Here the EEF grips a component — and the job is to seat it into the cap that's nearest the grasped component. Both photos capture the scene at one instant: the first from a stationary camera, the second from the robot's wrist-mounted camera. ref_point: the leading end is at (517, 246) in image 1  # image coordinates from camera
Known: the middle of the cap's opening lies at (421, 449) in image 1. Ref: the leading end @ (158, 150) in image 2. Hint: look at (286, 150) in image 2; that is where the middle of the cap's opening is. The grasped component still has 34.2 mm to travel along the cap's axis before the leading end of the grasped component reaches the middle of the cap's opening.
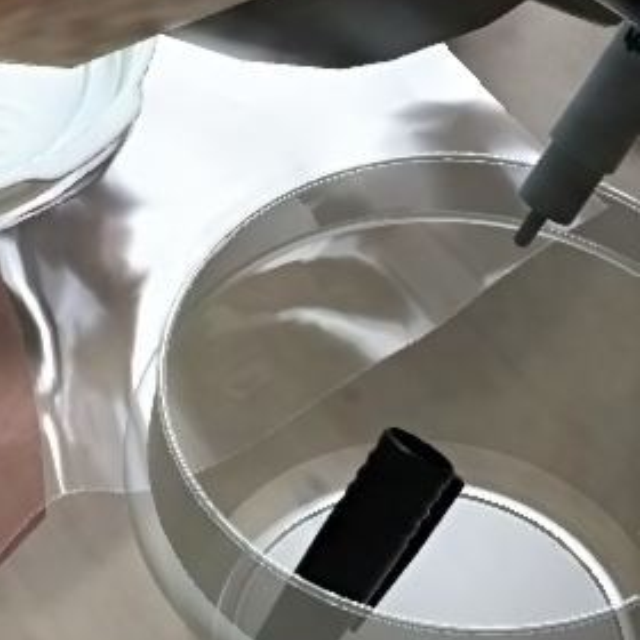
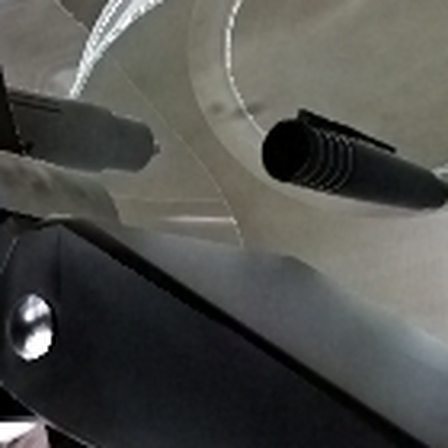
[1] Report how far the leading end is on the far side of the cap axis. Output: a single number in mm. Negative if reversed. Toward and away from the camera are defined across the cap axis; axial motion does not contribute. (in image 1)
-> -4.8
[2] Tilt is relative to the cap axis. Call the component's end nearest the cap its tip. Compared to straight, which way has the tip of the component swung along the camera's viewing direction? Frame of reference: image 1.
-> Away from the camera
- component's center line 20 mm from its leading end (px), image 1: (594, 134)
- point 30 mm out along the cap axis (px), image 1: (531, 283)
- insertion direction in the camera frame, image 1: [-0.51, 0.83, 0.25]
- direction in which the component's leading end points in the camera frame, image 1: [-0.47, 0.78, 0.41]
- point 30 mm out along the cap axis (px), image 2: (174, 117)
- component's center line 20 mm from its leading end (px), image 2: (78, 136)
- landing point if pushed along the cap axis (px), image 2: (288, 184)
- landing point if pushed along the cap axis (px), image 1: (391, 437)
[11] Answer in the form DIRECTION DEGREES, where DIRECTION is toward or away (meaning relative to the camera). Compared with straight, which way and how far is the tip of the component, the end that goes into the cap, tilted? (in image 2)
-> away 10
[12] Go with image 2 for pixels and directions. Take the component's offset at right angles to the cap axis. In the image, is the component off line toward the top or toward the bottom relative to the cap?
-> Toward the bottom
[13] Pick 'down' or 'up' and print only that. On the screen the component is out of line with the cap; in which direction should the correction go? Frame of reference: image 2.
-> up
